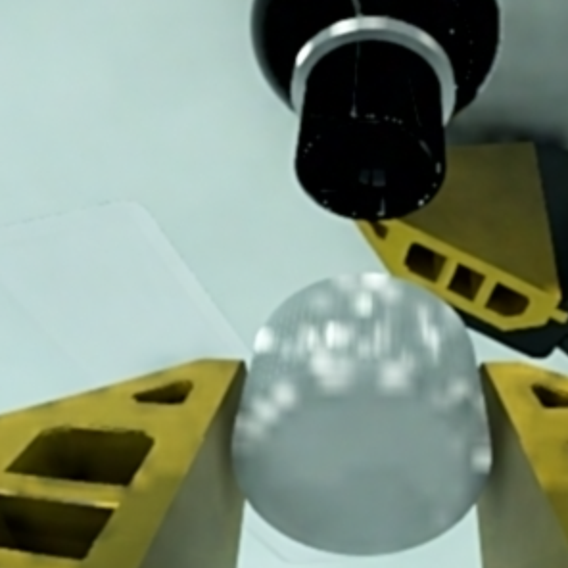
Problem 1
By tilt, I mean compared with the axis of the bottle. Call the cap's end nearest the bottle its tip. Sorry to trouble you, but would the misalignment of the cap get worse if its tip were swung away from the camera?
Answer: Yes

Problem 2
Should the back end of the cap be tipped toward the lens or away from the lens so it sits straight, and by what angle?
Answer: Away from the lens, 24.1°

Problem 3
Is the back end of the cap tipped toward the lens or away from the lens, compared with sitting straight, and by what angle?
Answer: Toward the lens, 24.1°
